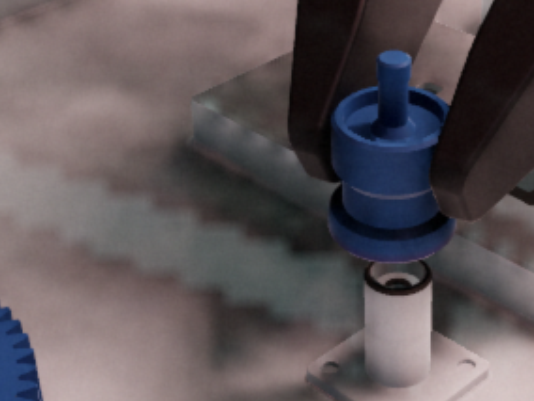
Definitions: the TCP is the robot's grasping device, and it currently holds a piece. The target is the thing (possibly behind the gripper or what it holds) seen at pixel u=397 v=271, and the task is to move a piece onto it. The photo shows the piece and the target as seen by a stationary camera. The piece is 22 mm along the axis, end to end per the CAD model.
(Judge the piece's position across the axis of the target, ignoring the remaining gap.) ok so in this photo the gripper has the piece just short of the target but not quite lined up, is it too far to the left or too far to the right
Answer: too far to the left

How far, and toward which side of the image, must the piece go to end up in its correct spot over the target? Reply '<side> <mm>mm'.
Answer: right 0.7mm

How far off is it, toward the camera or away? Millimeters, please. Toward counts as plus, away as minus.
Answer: +7.0 mm

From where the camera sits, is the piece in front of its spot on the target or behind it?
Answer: in front

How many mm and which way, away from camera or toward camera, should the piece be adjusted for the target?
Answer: 7.0 mm away from the camera.

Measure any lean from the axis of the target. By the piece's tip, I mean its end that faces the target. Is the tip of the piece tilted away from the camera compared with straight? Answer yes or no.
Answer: yes

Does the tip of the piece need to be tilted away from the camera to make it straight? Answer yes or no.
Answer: no
